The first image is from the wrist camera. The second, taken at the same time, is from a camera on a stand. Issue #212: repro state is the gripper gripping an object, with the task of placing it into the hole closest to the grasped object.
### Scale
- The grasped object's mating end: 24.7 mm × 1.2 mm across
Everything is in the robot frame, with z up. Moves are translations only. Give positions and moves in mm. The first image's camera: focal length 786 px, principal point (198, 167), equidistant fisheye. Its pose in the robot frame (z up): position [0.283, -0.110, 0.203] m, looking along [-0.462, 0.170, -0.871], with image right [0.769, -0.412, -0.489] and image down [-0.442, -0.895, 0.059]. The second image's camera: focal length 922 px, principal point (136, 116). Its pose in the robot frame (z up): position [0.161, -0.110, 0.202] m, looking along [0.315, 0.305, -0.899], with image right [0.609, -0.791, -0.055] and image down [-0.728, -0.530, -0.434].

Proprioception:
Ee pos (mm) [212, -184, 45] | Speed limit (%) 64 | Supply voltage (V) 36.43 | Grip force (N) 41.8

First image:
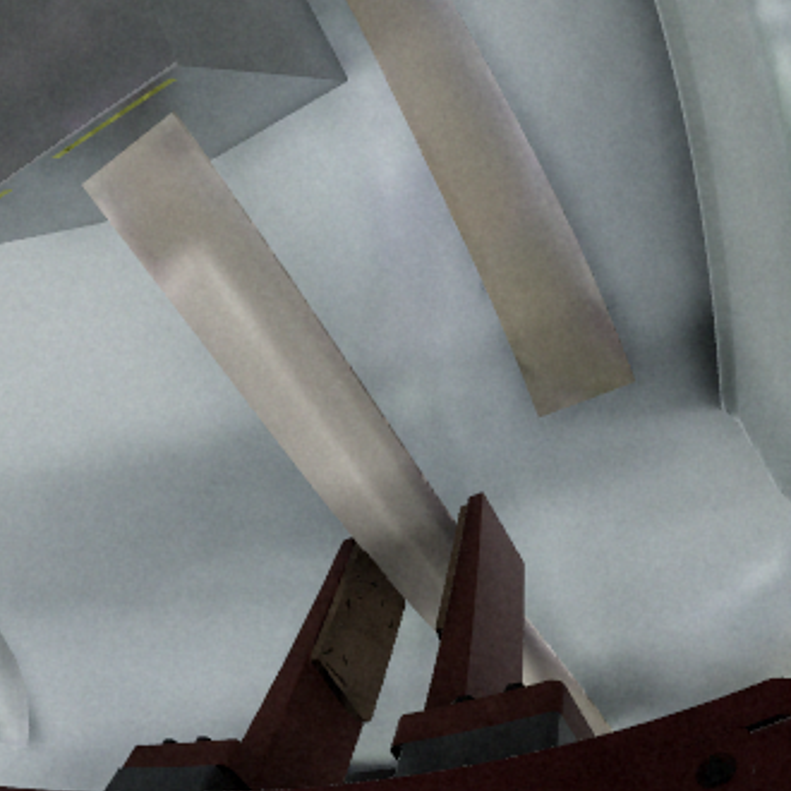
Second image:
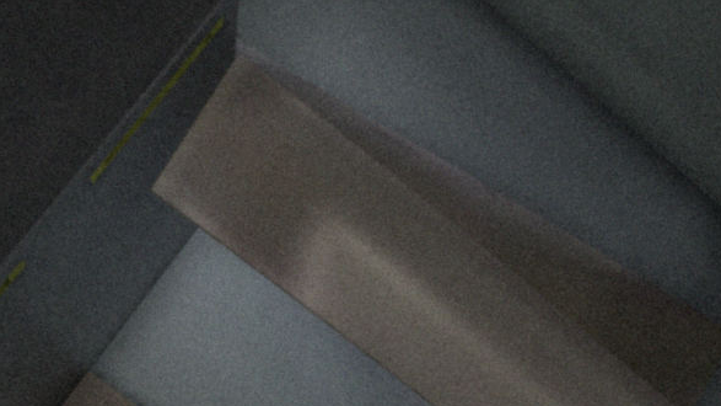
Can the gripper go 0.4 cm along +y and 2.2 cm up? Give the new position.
[212, -180, 67]

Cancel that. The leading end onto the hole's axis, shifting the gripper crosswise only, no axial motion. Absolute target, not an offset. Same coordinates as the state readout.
[212, -184, 45]
